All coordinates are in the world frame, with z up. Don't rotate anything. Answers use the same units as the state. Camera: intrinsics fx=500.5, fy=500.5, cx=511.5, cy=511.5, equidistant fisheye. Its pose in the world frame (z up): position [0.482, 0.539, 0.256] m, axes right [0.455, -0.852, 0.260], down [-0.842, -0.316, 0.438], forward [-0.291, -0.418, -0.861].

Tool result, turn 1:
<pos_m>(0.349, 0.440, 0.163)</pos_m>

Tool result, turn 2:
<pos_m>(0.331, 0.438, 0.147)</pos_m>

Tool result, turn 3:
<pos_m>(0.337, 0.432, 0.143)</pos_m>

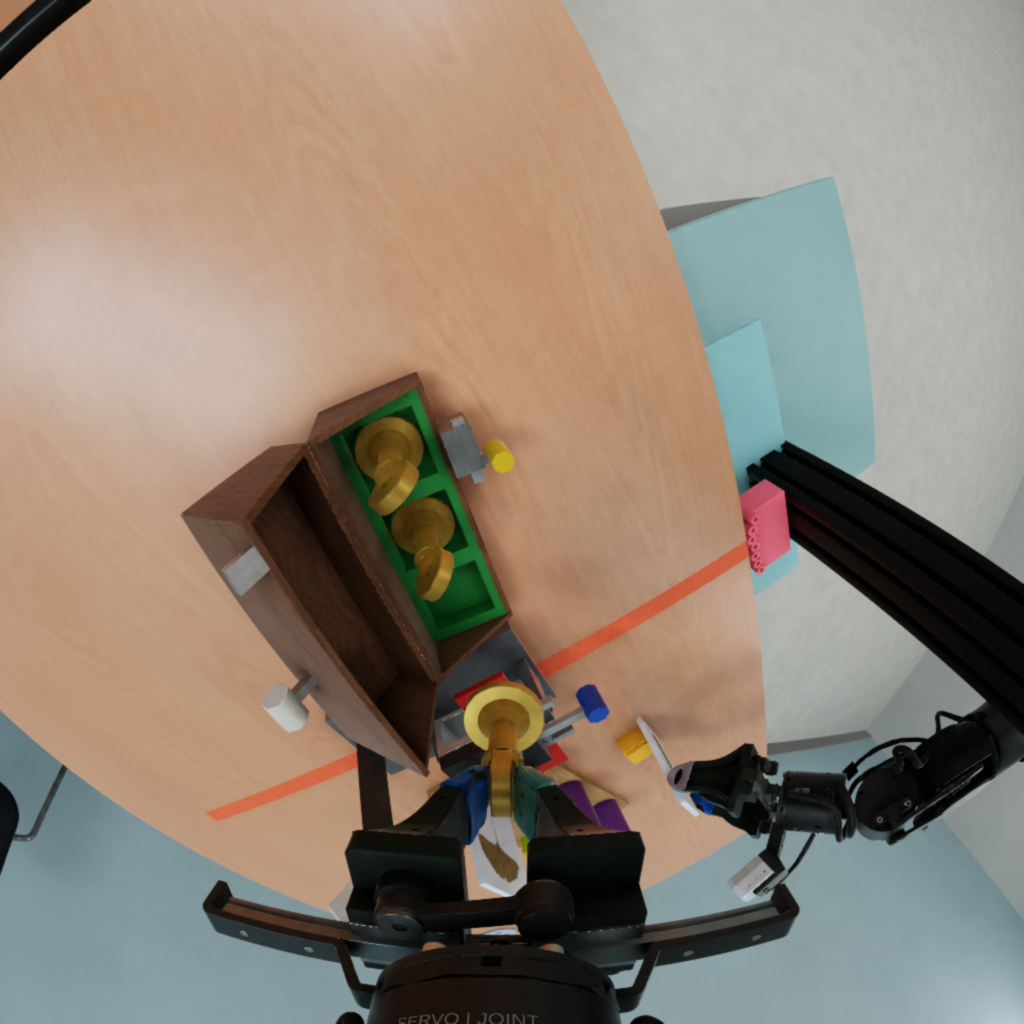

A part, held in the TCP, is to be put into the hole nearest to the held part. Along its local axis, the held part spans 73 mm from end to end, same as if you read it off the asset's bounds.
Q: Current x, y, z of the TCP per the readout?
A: (0.337, 0.432, 0.143)

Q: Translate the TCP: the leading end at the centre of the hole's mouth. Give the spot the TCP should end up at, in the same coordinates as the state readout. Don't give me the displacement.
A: (0.334, 0.438, 0.037)

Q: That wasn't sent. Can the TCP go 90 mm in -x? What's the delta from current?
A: (-0.090, 0.000, 0.000)

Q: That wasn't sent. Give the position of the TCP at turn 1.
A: (0.349, 0.440, 0.163)
